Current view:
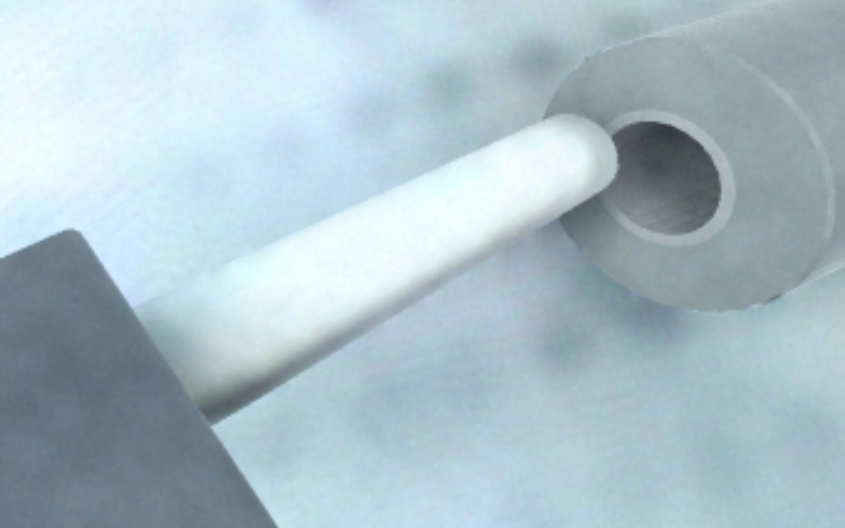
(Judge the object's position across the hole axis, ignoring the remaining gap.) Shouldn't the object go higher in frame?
No

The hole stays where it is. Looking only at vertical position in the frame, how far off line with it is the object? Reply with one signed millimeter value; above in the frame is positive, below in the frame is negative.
+5.9 mm

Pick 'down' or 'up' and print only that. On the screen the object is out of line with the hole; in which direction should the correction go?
down

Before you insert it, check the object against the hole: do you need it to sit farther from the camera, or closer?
Closer

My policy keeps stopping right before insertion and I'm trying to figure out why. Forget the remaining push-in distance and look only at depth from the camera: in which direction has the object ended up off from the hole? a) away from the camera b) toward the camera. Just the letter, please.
a

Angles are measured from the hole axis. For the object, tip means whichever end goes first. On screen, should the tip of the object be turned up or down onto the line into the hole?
down

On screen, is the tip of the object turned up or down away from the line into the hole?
up
